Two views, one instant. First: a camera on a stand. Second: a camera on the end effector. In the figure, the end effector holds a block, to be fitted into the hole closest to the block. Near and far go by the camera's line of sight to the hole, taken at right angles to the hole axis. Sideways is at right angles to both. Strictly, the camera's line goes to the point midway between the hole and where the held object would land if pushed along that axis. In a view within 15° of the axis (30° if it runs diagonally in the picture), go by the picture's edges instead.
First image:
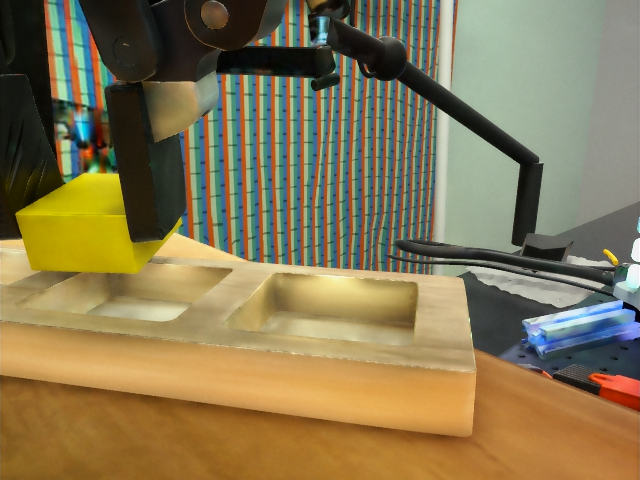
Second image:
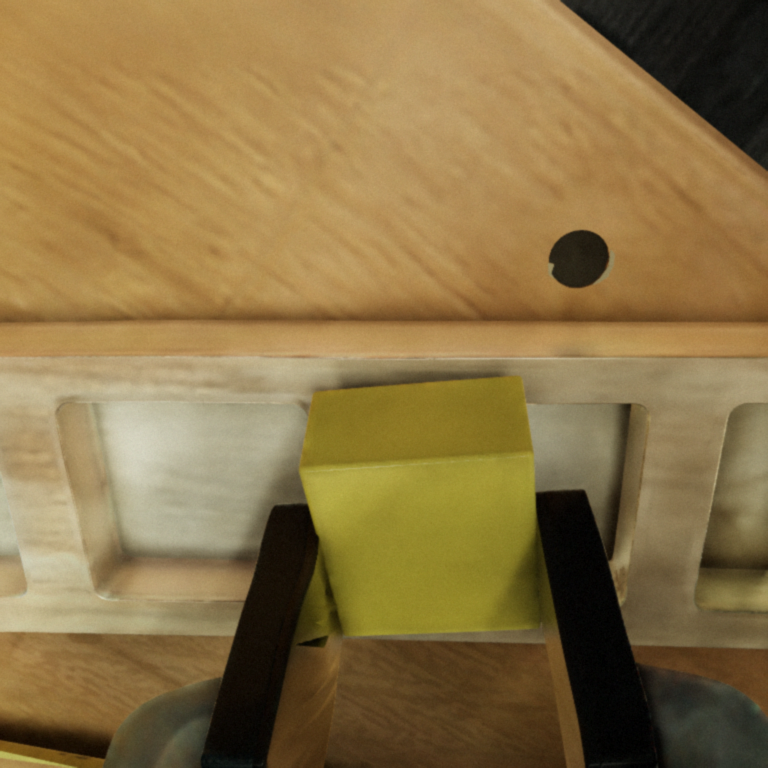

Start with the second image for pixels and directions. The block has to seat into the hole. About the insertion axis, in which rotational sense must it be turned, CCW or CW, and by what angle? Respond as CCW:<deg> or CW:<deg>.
CW:6
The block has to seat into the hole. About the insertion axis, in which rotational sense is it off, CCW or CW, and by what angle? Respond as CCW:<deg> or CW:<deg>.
CCW:6
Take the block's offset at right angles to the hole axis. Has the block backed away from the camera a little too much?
No
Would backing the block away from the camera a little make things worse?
No
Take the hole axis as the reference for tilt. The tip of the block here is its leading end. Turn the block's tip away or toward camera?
away
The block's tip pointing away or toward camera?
toward
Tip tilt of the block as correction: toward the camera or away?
As correction, the tip should be tilted 11° away from the camera.
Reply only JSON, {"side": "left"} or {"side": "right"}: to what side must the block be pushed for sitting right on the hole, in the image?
{"side": "right"}
